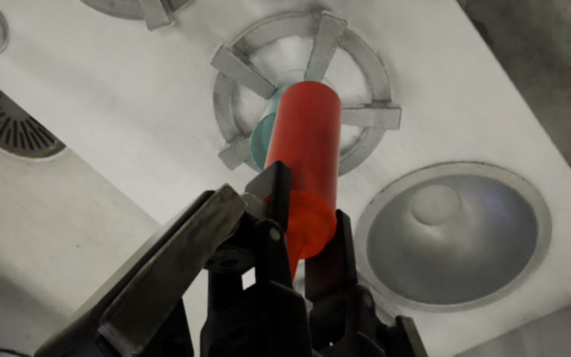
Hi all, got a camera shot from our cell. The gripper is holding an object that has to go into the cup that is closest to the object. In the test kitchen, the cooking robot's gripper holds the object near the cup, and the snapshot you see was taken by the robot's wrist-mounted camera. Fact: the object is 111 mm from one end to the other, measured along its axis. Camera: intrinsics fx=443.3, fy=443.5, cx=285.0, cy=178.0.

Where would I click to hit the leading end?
[310, 107]
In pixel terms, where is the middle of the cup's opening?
[289, 148]
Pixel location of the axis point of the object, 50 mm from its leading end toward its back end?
[301, 168]
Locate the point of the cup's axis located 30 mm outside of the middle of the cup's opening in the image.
[285, 173]
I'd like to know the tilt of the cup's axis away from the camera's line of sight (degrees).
27 deg
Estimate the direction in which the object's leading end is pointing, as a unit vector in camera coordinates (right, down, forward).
[0.12, -0.68, 0.72]
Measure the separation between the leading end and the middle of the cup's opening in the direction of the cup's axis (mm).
9.5 mm
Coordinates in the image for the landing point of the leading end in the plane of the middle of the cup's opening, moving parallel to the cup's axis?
[310, 101]
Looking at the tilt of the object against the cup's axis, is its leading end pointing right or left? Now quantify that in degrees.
0 deg
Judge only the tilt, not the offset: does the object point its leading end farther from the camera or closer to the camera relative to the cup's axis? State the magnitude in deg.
closer, 13 deg
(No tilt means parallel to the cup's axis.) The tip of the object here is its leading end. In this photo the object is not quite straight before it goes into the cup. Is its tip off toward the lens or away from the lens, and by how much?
Toward the lens, 13°
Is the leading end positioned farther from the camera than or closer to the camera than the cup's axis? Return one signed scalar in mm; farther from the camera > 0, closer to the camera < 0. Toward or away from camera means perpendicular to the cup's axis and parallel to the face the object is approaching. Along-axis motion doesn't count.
-31.4
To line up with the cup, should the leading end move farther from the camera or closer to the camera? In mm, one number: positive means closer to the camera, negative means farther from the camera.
-31.4
